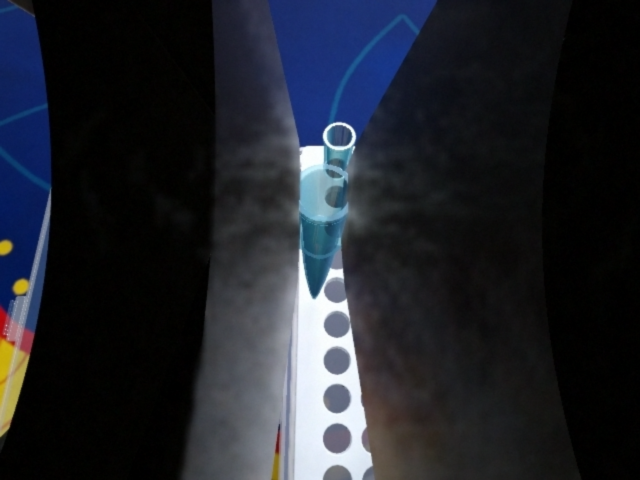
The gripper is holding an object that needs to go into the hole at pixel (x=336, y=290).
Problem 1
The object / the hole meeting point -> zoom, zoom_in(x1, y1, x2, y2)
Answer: zoom_in(250, 210, 380, 340)
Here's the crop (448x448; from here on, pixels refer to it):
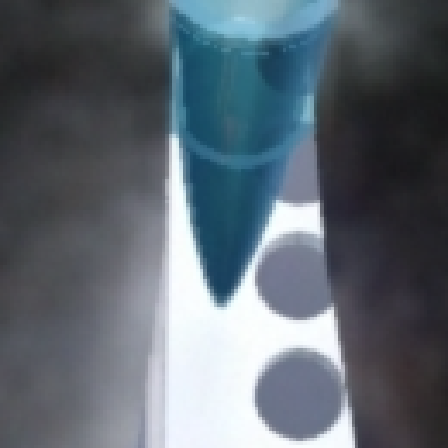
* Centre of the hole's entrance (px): [298, 276]
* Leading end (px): [221, 300]
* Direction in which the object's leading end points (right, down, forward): [-0.03, 0.34, 0.94]
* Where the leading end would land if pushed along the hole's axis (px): [221, 307]
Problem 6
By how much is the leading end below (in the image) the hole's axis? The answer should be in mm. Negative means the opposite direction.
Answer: 2.8
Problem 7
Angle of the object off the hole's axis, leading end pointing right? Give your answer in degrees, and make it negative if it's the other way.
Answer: -1.1
